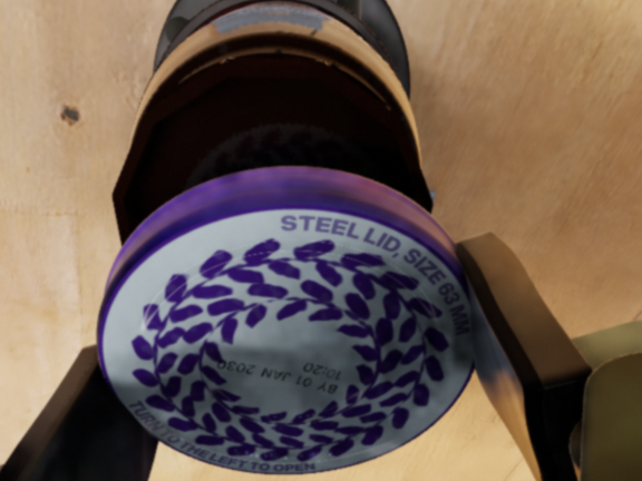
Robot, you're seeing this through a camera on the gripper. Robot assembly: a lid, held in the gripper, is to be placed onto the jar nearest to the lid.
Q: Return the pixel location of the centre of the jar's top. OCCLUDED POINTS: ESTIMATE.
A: [272, 239]
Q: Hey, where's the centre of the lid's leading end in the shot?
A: [288, 339]
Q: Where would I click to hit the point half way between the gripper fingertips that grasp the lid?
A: [289, 316]
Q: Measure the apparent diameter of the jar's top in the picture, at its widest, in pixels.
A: 318
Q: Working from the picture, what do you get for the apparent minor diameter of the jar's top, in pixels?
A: 298
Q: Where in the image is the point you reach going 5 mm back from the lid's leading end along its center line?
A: [289, 358]
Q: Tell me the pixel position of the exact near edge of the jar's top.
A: [273, 56]
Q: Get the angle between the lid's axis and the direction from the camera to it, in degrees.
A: 43
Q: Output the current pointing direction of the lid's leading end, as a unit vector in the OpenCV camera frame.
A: [-0.02, -0.68, 0.74]
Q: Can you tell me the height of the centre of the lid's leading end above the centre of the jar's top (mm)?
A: 12.5
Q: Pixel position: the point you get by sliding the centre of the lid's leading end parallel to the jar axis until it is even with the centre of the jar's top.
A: [288, 304]
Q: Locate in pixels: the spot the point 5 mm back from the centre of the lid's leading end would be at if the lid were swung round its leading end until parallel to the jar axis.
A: [288, 356]
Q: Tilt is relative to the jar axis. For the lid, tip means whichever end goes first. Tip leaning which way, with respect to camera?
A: Toward the camera.
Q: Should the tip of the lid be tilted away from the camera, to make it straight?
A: Yes
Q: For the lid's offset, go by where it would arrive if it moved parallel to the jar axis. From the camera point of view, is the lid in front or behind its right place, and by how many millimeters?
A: Behind, 14.5 mm
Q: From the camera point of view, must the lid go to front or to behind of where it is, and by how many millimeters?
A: To front, 14.5 mm
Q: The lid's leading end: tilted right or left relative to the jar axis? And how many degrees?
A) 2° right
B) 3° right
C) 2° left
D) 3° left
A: C
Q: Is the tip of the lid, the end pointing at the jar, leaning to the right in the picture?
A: No
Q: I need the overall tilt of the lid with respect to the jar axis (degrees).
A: 6
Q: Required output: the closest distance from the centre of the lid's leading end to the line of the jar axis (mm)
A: 14.9
